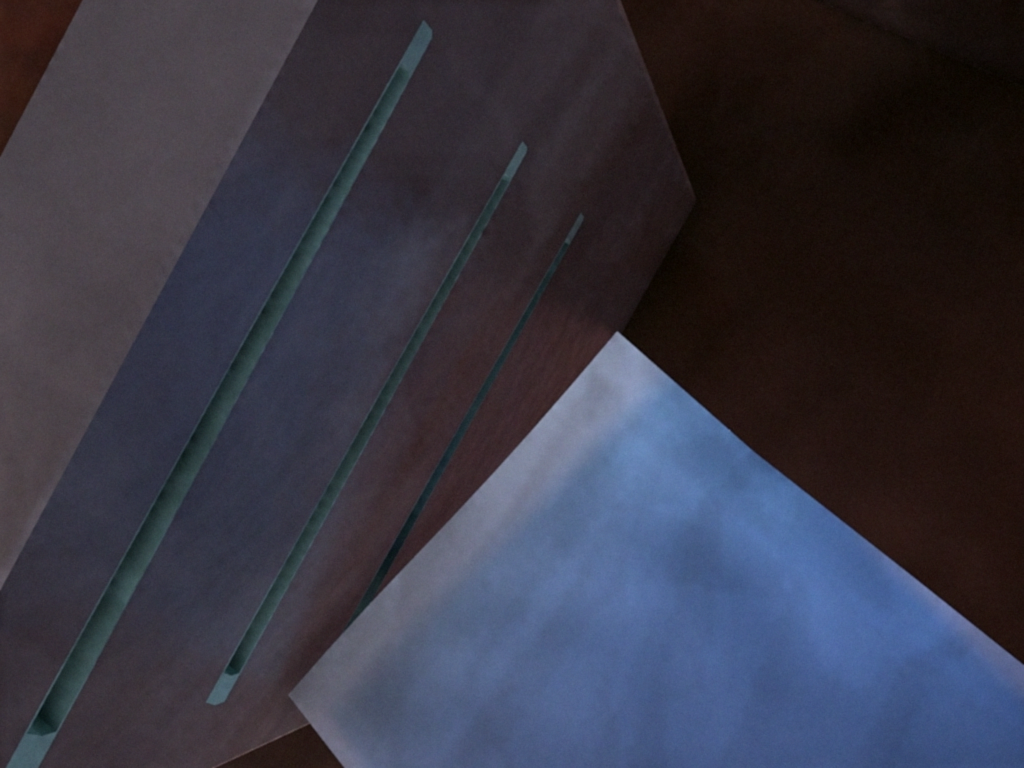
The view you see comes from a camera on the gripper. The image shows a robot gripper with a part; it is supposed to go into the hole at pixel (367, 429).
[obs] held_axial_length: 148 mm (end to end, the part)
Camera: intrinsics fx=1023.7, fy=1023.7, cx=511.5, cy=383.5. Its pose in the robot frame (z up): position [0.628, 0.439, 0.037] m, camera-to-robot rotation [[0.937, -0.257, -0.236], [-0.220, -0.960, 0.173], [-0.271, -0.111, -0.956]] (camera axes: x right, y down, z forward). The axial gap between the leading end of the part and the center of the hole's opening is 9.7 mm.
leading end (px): (445, 515)
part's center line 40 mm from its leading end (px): (644, 740)
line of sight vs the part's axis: 73°
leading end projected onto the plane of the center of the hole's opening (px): (391, 480)
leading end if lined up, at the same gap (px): (428, 467)
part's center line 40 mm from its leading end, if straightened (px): (695, 675)
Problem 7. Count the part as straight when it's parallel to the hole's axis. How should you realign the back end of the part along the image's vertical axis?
Tilt it up
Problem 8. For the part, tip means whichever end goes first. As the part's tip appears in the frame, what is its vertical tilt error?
Tip tilted up
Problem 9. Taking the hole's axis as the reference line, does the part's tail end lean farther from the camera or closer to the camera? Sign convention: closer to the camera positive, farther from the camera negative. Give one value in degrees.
2
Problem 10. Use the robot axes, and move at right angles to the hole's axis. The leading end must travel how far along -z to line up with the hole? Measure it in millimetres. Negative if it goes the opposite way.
-17.0
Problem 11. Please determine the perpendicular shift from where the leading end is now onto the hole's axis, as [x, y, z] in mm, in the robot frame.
[5.0, 5.2, 17.0]
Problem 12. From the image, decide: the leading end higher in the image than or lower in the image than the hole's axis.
lower
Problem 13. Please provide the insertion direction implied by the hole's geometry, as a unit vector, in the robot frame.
[-0.72, 0.69, 0.00]
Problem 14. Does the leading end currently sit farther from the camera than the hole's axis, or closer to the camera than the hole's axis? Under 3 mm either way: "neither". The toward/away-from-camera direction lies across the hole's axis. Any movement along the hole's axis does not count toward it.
farther
